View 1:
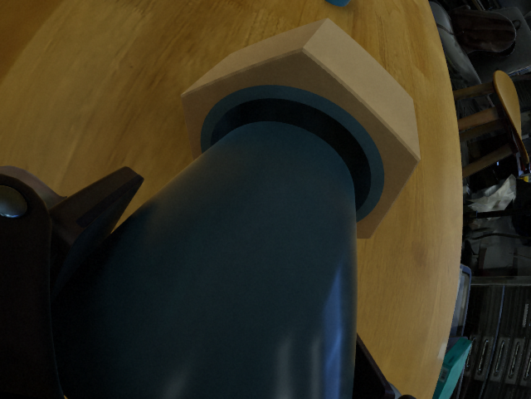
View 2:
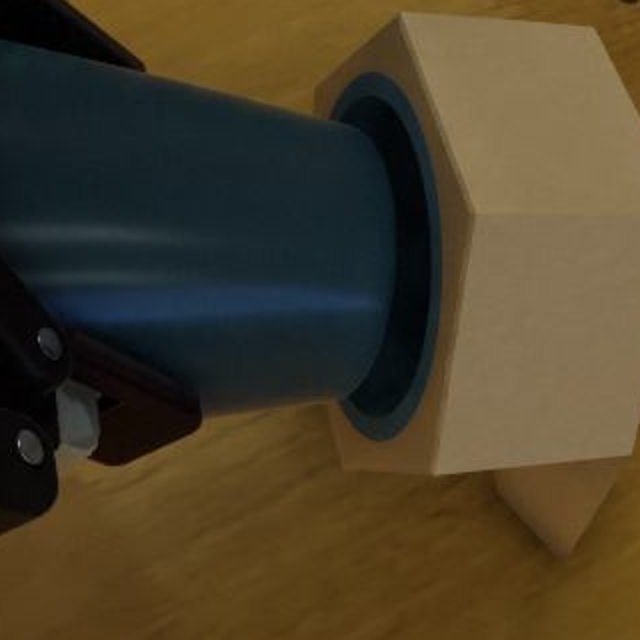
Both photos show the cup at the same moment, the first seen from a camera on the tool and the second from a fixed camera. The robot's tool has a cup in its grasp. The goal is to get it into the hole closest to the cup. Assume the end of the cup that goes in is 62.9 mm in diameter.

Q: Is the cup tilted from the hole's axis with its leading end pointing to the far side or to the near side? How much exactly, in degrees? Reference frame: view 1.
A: Far side, 6°
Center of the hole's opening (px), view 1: (285, 173)
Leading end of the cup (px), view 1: (280, 184)
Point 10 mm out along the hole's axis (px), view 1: (277, 192)
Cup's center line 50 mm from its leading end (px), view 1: (226, 304)
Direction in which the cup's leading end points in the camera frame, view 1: [0.33, -0.67, 0.66]
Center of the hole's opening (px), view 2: (366, 257)
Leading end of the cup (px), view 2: (341, 263)
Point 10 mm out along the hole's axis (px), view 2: (318, 258)
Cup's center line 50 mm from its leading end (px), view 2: (93, 250)
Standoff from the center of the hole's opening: 4.9 mm
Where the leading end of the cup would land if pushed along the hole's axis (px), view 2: (364, 263)
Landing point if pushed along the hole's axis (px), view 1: (284, 175)
